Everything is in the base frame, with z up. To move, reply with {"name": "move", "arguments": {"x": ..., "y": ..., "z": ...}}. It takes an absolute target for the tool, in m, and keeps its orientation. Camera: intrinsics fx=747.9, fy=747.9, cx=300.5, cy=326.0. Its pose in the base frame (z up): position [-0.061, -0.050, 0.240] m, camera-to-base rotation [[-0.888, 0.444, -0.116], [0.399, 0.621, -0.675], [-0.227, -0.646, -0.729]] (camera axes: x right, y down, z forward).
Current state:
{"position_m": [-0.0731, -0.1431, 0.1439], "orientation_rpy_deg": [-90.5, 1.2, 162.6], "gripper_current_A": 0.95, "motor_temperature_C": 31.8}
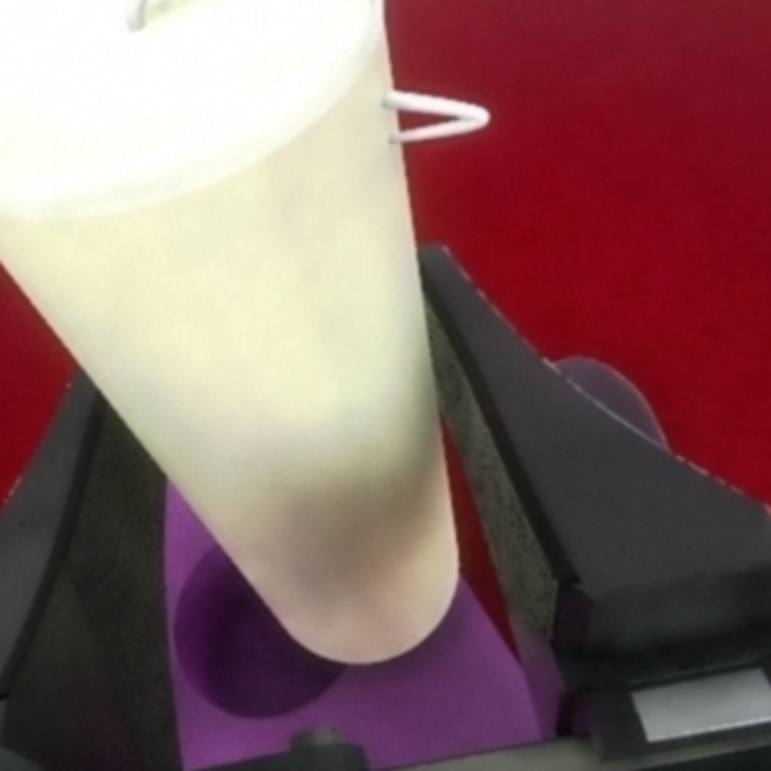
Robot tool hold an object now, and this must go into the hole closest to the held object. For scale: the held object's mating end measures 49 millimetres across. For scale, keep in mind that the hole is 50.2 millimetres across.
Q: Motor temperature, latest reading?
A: 31.8 C
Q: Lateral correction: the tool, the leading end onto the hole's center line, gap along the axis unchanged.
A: {"name": "move", "arguments": {"x": -0.0462, "y": -0.1460, "z": 0.1439}}
